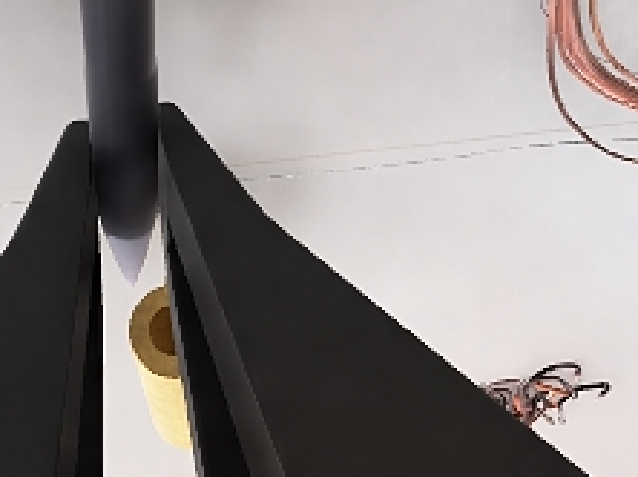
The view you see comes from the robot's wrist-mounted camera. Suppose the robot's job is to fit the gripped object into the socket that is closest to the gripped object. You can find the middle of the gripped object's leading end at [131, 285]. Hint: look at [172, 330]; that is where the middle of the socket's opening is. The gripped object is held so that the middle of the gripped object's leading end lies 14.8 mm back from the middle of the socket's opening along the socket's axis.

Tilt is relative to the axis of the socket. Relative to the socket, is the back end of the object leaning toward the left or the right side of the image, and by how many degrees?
Toward the right side, 5.5 degrees

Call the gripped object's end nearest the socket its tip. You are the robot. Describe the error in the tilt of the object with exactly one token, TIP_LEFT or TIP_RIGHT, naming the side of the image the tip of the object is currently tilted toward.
TIP_LEFT

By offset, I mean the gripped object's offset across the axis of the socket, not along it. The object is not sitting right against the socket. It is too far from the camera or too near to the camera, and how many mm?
Too far from the camera, by 2.8 mm.
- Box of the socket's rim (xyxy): [149, 305, 196, 356]
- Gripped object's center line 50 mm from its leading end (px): [125, 111]
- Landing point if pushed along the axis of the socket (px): [140, 320]
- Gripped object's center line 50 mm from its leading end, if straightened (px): [88, 118]
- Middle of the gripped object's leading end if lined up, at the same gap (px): [165, 295]
